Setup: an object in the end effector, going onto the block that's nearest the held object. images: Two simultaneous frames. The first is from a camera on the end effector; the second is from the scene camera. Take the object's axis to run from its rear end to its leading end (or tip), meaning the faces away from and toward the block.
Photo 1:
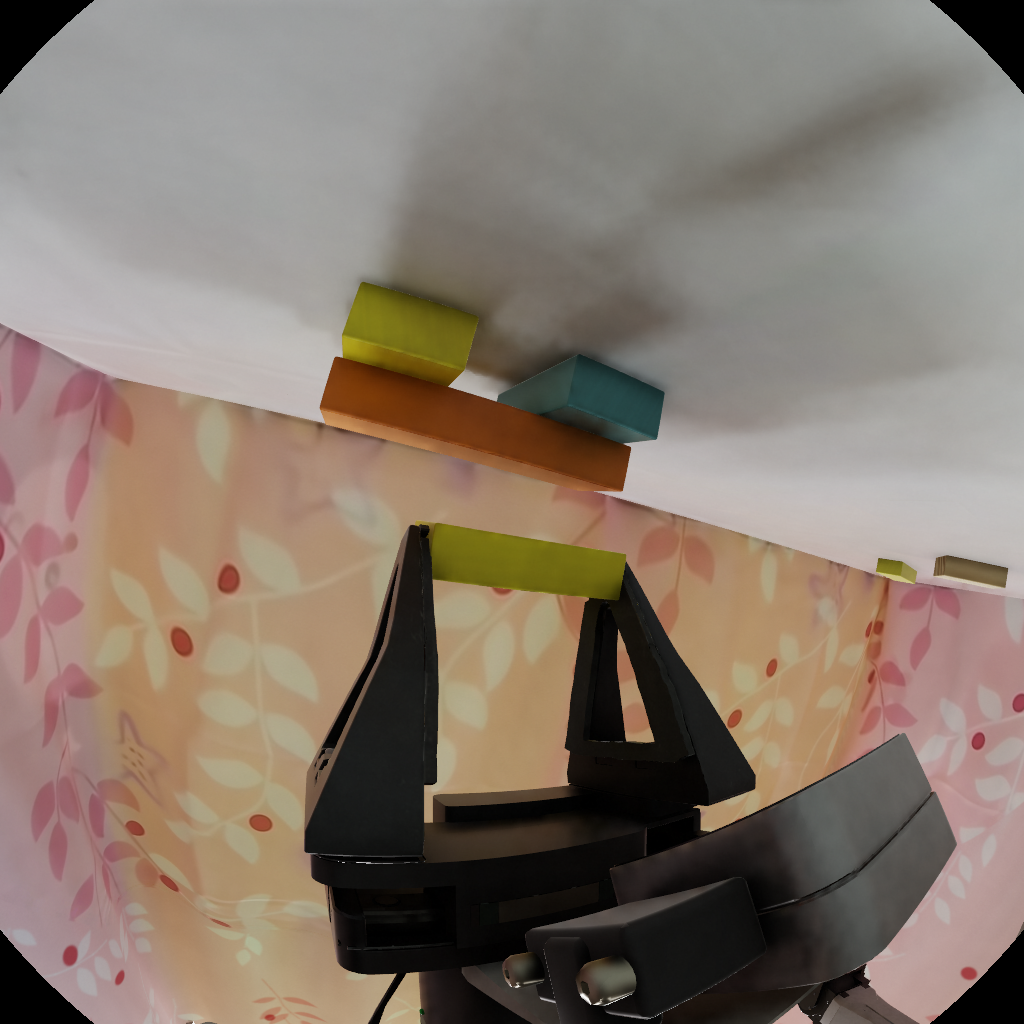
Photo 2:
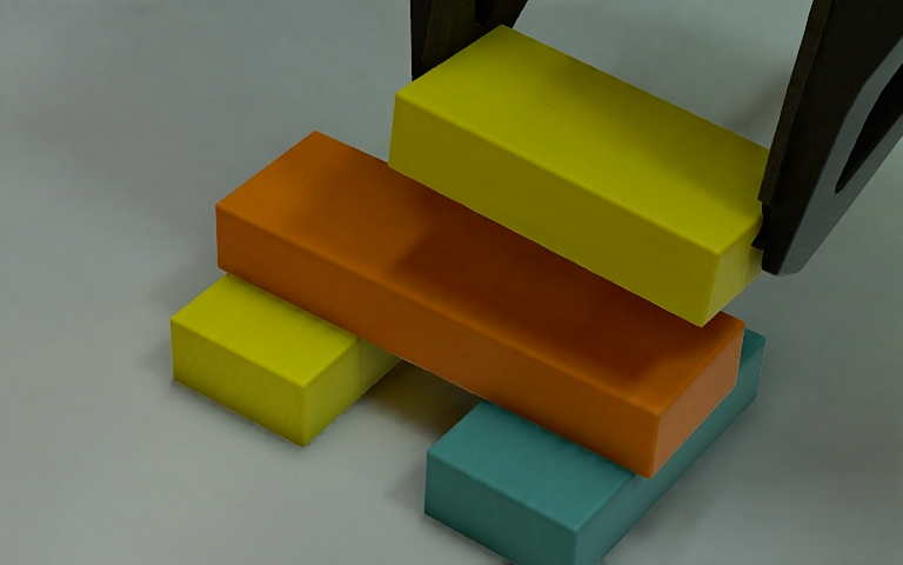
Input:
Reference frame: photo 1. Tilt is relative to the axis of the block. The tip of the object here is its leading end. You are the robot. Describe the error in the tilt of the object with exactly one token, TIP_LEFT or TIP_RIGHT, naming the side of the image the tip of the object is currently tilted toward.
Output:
TIP_LEFT
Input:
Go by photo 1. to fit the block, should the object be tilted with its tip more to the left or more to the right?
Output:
right
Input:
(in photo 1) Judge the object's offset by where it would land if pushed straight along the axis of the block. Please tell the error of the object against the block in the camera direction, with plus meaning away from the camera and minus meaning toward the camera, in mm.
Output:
+4.5 mm
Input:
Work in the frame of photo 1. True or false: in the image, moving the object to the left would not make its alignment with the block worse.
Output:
True
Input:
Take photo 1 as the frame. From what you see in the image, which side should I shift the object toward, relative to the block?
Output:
The left
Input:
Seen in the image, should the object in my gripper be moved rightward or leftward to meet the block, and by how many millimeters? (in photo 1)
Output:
Leftward, 19.5 mm
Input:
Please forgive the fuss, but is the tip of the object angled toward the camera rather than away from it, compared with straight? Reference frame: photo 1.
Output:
No
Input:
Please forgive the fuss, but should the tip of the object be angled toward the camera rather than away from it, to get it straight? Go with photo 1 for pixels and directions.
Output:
Yes
